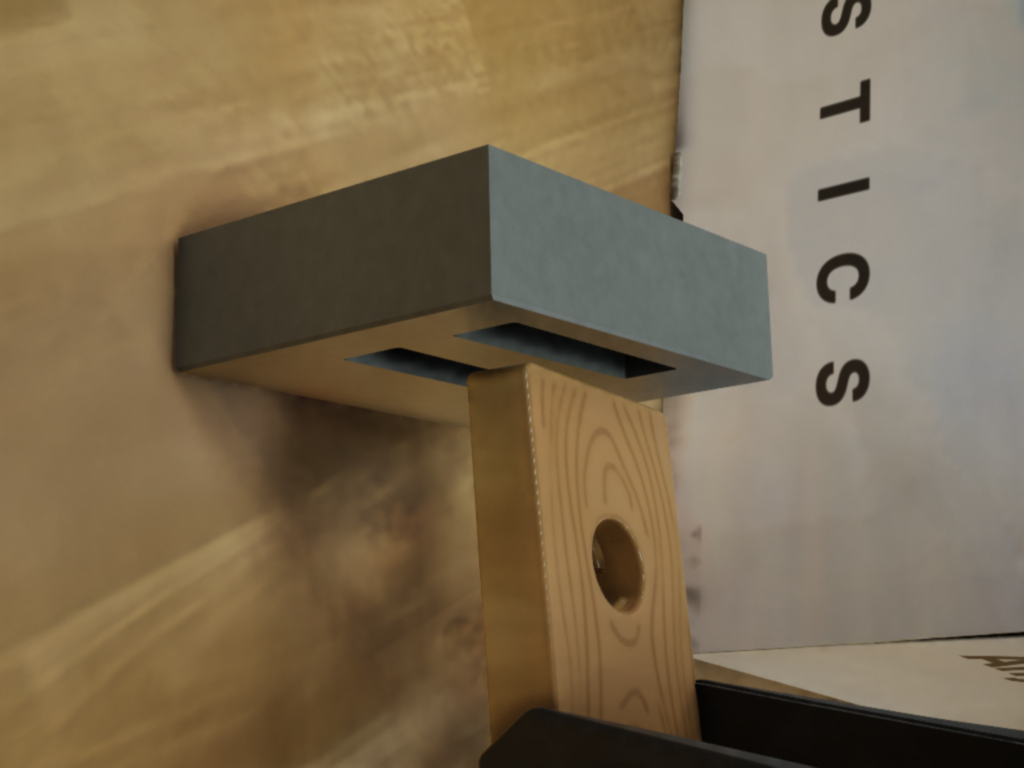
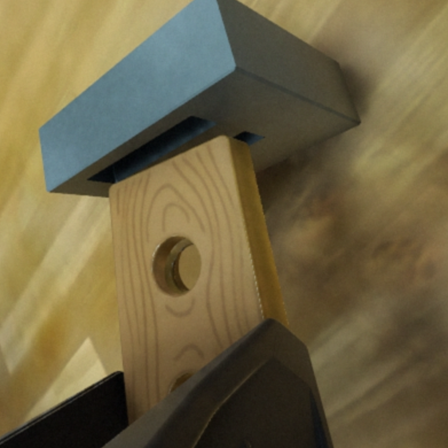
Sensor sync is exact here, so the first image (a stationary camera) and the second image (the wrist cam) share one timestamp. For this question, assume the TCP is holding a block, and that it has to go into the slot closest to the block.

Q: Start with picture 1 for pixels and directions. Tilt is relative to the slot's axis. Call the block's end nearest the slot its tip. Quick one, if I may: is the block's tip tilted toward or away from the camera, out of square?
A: Away

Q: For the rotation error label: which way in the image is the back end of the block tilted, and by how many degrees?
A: Right, 3°

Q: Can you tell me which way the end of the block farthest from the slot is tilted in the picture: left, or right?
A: Right

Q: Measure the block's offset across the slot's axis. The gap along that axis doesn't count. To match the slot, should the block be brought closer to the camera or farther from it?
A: Closer

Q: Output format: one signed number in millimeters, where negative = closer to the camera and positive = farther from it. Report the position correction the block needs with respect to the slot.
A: -5.8
